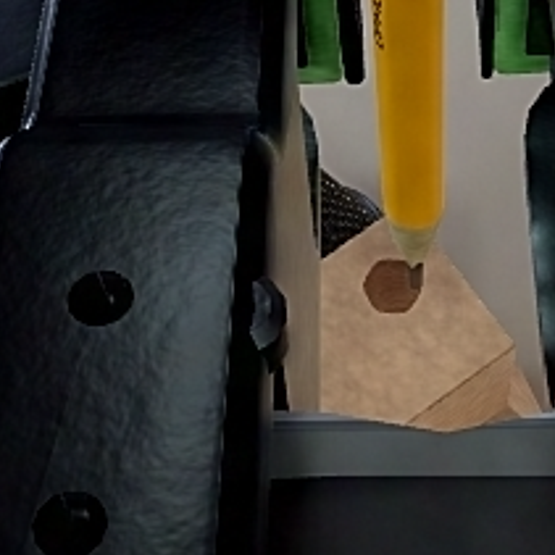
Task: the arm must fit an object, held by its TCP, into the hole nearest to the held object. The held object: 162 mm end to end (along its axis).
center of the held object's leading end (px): [415, 287]
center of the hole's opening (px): [392, 286]
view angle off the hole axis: 14.6°
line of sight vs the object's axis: 23.2°
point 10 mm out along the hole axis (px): [389, 267]
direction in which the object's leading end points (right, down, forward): [0.10, 0.54, 0.83]

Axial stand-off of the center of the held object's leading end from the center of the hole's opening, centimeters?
Unclear when looking along the axis: probably 0.00 to 2.30 cm. A side view would settle it.
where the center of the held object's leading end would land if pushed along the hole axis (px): [416, 297]
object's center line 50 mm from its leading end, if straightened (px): [405, 172]

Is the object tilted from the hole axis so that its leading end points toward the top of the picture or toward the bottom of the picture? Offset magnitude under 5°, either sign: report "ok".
down

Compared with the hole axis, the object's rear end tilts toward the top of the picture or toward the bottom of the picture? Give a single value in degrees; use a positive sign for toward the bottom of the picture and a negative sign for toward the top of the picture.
-8.8

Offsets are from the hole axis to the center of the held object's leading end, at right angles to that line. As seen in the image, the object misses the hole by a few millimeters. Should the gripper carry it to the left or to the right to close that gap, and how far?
To the left, 3.3 mm

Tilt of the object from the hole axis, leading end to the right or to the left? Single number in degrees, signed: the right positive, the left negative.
-1.0

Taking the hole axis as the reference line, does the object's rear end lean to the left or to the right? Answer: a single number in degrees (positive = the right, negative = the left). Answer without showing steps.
1.0

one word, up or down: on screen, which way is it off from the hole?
down

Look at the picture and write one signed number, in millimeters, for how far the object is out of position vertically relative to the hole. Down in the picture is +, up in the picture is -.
+1.7 mm
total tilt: 8.8°
